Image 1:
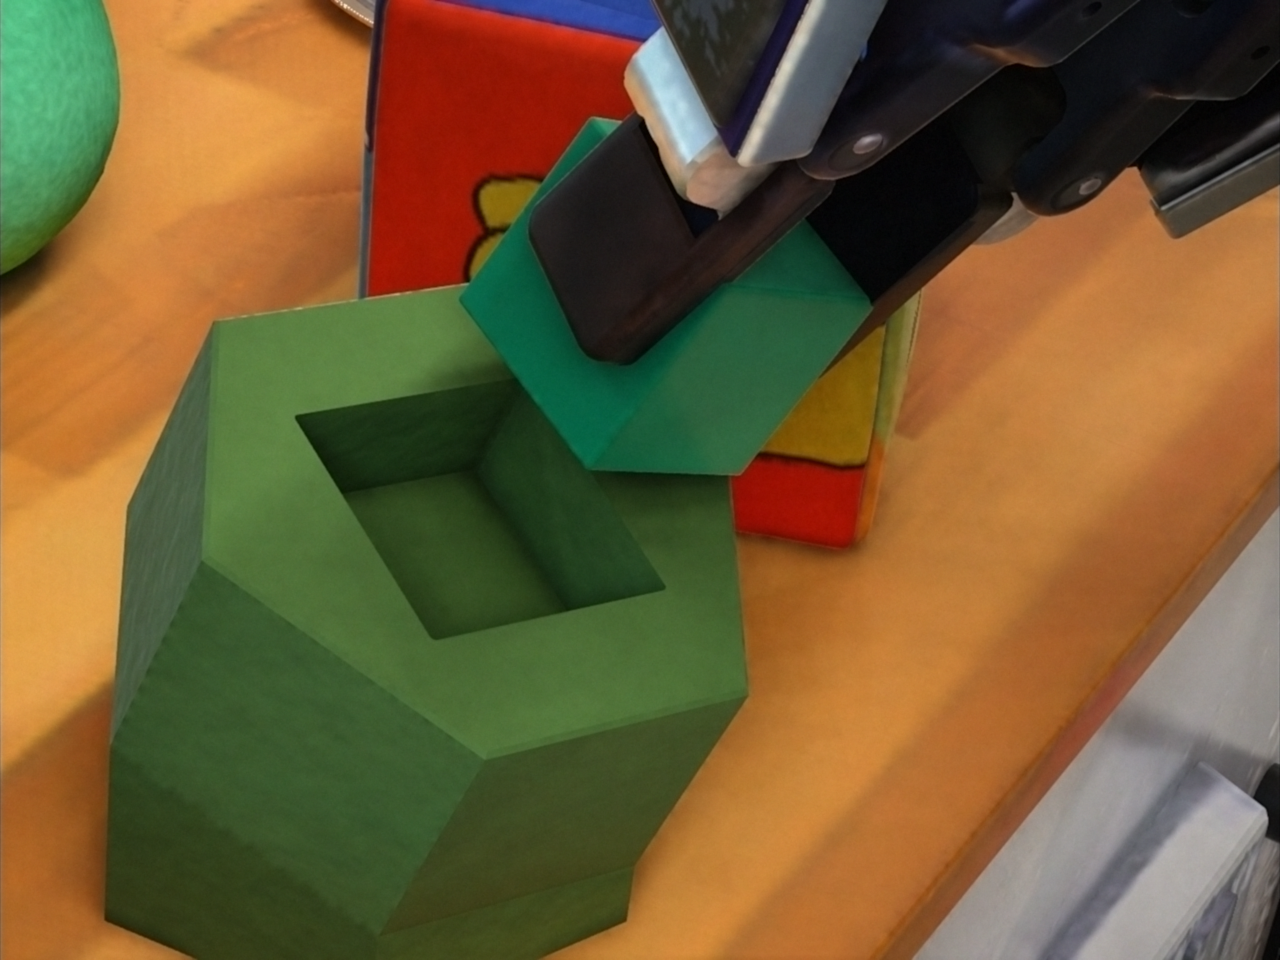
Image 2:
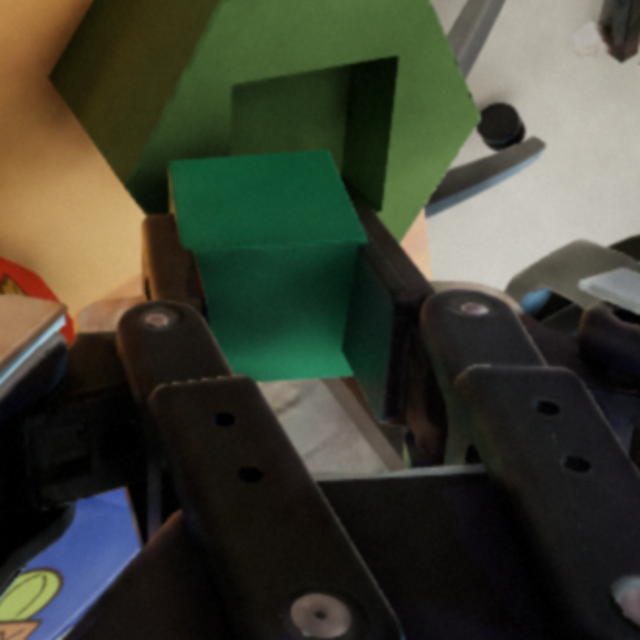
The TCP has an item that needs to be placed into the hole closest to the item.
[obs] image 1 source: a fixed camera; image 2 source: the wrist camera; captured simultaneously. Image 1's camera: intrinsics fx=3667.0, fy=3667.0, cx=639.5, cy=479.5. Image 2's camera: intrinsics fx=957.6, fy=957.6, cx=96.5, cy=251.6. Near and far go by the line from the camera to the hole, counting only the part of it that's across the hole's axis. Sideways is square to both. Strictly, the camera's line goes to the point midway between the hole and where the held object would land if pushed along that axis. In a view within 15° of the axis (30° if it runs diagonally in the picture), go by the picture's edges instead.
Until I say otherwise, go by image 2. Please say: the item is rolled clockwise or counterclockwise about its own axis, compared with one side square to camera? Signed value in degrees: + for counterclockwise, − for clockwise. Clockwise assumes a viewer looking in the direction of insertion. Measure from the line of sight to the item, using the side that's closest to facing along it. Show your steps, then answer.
Across its leading end, its midline runs from (169, 226) to (323, 215)
Square to the camera, that would run from (172, 240) to (322, 201)
So it's rolled about 13° clockwise
Answer: -13
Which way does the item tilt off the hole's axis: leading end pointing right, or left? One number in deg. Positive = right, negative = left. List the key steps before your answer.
Leading end at (246, 220)
20 mm back along its center line: (263, 284)
If it were straight, that would be at (293, 275)
The difference has a component of 28.1 px left
At about 5.8 px/mm, that's 28.1 / 5.8 = 4.8 mm
Its rear end leans asin(4.8 / 20) = 14° that way, so its leading end points right
Answer: +14
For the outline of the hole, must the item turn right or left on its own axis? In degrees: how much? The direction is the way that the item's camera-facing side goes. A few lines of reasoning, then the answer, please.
Across its leading end, its midline runs from (169, 226) to (323, 215)
Matched to the hole, that would run from (169, 225) to (323, 216)
So it's rolled about 1° left
Answer: 1° right
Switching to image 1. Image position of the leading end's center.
(599, 389)
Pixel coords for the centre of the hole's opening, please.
(481, 503)
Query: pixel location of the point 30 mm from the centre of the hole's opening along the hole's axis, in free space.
(578, 330)
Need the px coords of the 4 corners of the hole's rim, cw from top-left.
(292, 415), (526, 376), (668, 589), (432, 641)
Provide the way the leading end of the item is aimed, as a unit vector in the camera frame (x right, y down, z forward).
[-0.56, 0.71, 0.43]
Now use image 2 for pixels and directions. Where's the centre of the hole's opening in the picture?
(311, 152)
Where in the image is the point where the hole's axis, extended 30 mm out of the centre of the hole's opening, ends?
(392, 223)
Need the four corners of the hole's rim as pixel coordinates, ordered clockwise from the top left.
(231, 84), (399, 55), (381, 211), (229, 244)
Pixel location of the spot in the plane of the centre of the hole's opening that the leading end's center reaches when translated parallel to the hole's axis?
(228, 199)
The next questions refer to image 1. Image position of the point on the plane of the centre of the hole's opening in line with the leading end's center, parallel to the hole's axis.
(570, 438)
